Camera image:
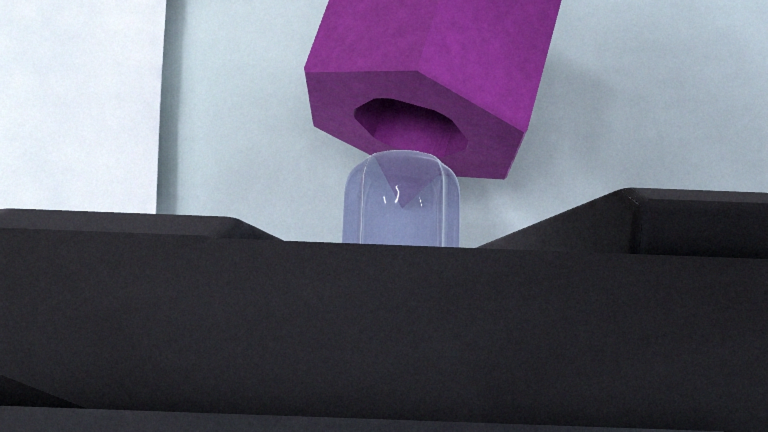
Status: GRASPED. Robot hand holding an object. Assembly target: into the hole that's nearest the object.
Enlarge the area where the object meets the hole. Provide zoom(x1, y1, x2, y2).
zoom(250, 20, 540, 310)
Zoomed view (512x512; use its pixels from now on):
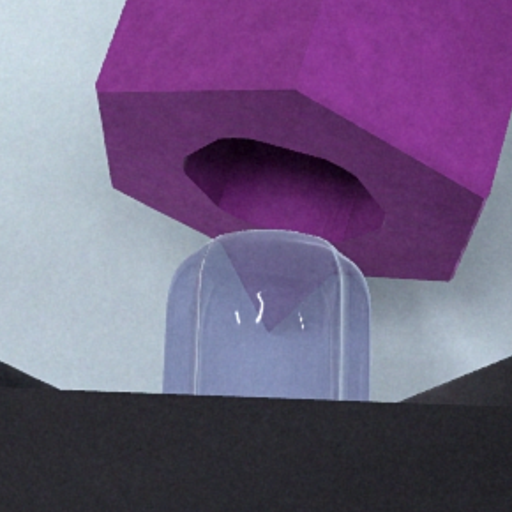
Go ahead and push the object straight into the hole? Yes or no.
No. Swing the object's tail end 14° left and 3° to the far side, pivoting on its leading end. Shift the object 6.4 mm to the far side. Then push it straight in.
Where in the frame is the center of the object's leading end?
(270, 248)
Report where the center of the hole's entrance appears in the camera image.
(283, 192)
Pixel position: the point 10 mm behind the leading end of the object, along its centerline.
(267, 349)
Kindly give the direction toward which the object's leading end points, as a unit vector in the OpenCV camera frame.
[0.03, -0.94, 0.34]
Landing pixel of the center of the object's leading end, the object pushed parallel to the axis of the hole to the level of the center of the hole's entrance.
(295, 167)
